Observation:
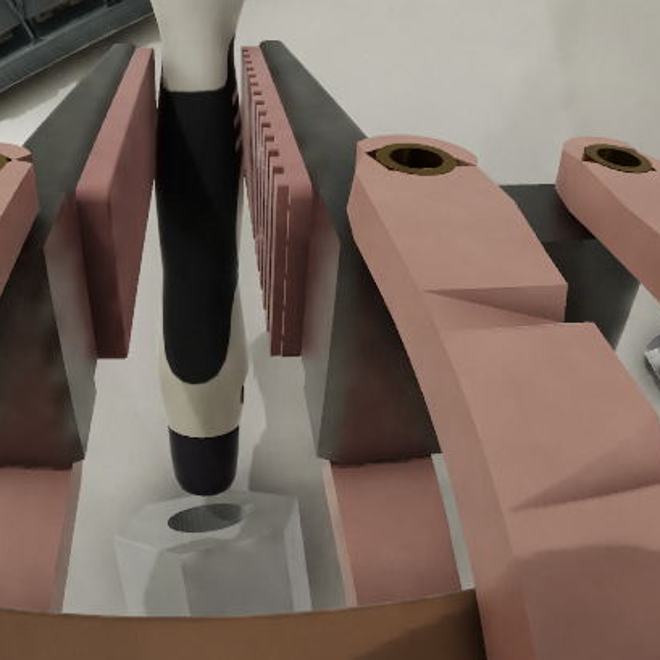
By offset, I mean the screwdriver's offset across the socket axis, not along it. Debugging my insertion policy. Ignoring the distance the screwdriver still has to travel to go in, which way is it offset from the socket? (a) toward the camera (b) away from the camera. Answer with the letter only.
b

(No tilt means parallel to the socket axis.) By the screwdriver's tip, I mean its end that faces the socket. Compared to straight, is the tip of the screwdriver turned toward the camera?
No

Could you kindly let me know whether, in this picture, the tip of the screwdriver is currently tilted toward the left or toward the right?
The tip is tilted toward the left.

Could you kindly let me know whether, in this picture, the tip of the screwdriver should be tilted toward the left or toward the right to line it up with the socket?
The tip should be tilted toward the right.
